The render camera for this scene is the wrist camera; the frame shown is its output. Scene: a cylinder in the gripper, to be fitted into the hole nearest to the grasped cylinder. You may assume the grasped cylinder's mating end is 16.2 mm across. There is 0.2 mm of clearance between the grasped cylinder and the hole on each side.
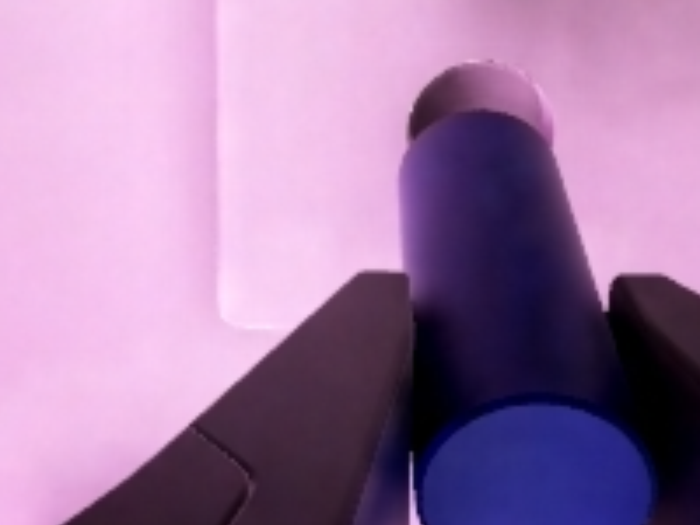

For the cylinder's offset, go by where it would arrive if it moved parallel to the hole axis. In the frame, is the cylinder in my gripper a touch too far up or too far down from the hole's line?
down
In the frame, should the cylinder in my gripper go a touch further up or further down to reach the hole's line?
up
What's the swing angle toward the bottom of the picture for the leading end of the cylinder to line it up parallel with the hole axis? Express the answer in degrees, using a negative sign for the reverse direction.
14
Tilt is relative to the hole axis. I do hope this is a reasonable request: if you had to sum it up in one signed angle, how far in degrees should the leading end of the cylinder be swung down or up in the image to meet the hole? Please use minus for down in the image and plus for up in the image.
-14°
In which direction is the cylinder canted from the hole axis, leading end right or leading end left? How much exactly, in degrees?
1 degree left
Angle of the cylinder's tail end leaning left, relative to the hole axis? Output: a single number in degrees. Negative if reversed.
-1
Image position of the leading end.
x=477, y=182
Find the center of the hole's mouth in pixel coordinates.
x=480, y=133
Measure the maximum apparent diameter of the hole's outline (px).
146
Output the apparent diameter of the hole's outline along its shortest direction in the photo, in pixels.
142
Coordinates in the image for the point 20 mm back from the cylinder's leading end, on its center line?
x=493, y=282
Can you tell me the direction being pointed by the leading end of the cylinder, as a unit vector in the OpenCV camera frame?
[0.04, -0.42, 0.91]
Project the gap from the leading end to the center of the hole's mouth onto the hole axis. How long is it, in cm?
Unclear from nearly end-on: about 1.20 to 2.90 cm. A look from the side would help.
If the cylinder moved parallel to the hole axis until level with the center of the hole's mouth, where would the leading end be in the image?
x=466, y=143
